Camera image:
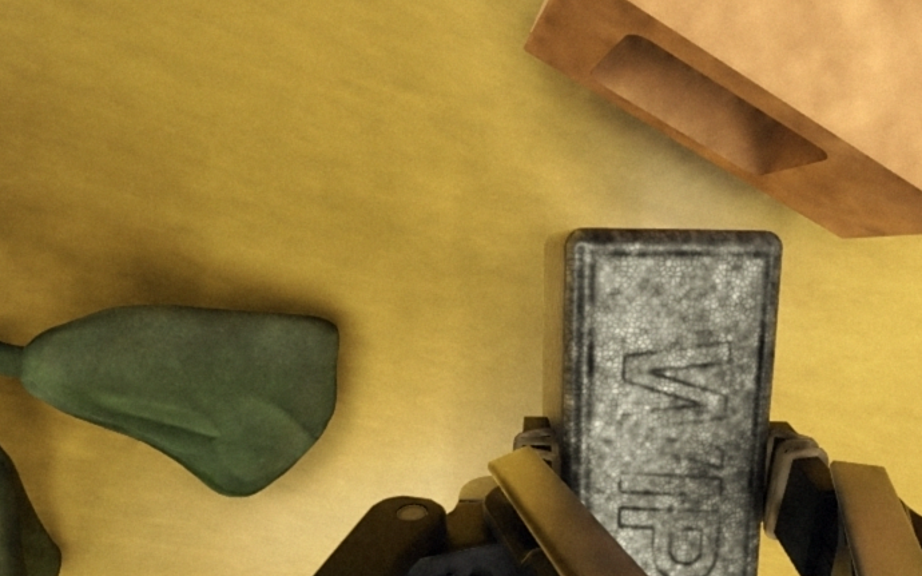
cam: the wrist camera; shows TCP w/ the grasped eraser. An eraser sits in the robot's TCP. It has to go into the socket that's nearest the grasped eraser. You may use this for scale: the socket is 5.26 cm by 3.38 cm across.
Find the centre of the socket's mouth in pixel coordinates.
[703, 114]
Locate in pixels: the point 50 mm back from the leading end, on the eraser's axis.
[650, 434]
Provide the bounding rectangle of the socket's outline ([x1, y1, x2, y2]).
[586, 27, 835, 177]
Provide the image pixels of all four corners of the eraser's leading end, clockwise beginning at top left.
[546, 230], [571, 226], [784, 229], [725, 232]
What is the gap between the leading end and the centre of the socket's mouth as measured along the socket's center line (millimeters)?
28.2 mm
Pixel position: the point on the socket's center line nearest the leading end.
[650, 226]
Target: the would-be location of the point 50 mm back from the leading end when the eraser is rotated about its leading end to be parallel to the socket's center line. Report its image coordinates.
[567, 421]
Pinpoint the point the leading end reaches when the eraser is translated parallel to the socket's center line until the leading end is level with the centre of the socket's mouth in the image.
[710, 117]
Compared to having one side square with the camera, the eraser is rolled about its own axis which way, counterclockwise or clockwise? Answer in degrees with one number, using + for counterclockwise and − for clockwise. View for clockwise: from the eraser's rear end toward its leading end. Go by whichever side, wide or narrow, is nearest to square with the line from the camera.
-19.6
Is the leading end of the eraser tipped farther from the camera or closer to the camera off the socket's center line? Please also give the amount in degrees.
Closer, 9.5 deg
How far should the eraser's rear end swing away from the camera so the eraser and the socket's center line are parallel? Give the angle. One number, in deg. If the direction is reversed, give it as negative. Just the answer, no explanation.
-9.5
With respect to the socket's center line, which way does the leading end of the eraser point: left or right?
Left
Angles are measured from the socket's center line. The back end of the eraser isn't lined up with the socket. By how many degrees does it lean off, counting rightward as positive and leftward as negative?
+23.8°
